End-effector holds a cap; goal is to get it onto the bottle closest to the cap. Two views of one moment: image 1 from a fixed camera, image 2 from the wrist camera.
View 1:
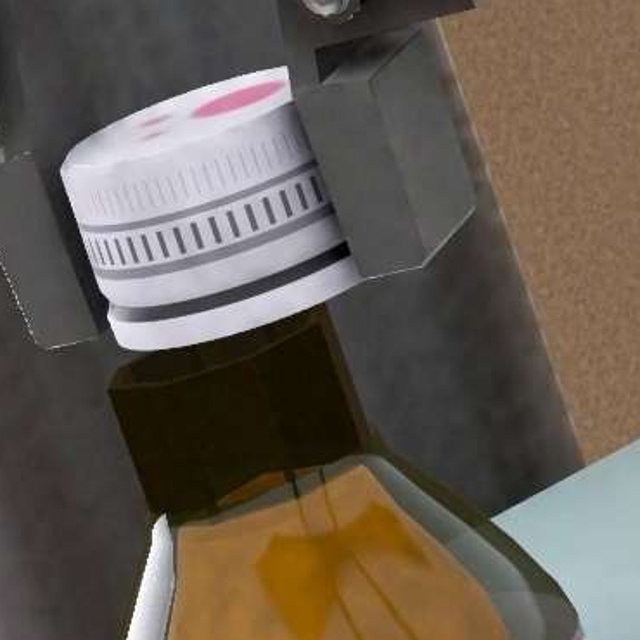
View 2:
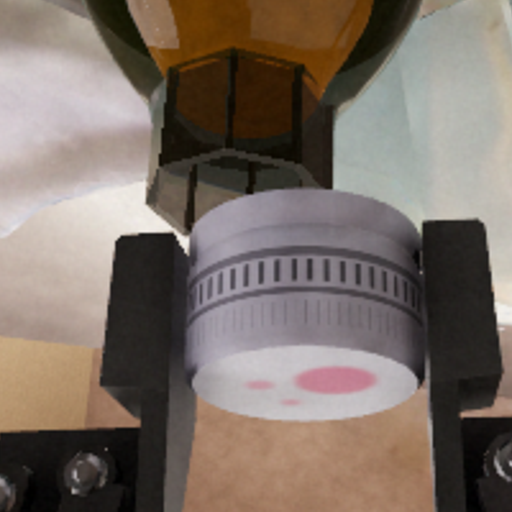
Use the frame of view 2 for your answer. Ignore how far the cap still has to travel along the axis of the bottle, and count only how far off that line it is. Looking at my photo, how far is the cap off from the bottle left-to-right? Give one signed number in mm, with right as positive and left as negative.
+8.5 mm

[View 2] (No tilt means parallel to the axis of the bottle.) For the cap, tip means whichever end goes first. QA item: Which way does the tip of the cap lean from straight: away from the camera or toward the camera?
The tip leans 2° toward the camera.

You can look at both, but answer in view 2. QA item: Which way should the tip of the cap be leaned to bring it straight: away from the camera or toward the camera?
The tip should be leaned 2° away from the camera.

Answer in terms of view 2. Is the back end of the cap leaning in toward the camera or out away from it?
away

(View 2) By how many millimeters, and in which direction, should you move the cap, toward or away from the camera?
1.8 mm toward the camera
